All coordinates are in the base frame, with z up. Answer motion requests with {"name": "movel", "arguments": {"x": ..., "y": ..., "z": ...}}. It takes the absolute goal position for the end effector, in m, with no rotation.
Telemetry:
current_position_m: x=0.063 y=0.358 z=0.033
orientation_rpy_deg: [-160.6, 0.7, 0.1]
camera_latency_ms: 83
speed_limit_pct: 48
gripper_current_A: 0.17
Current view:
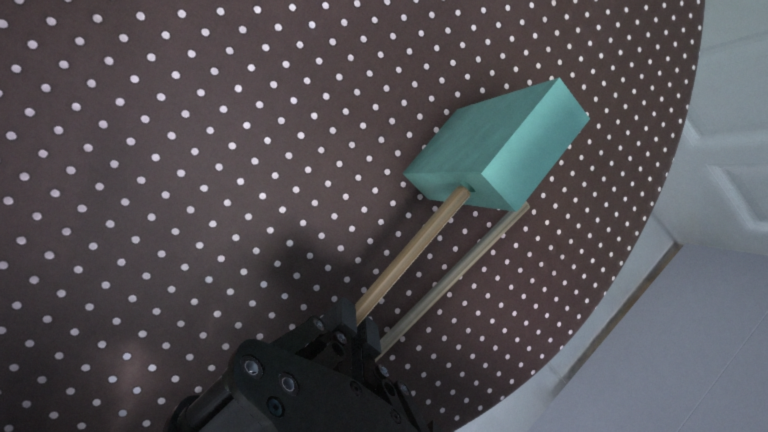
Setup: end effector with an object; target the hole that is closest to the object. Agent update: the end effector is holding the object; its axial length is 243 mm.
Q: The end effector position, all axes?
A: x=0.063 y=0.358 z=0.033
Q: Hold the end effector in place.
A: {"name": "movel", "arguments": {"x": 0.063, "y": 0.358, "z": 0.033}}
